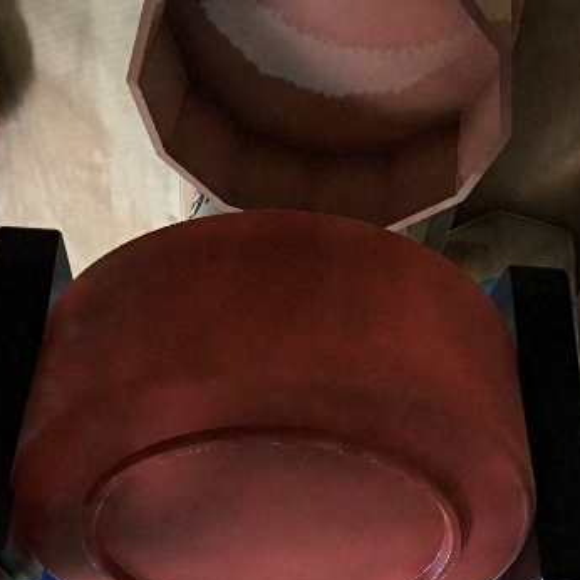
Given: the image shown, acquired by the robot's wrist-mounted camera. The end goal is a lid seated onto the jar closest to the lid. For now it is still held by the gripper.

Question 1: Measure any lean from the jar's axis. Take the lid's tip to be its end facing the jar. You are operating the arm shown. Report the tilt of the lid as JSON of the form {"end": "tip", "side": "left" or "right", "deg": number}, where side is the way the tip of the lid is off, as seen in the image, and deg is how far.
{"end": "tip", "side": "left", "deg": 7}
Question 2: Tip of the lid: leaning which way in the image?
Left
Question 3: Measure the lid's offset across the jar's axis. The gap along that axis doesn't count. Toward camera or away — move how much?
14.3 mm toward the camera.
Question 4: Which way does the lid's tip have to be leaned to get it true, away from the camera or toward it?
Toward
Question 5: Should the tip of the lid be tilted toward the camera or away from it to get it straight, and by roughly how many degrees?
Toward the camera, 8°
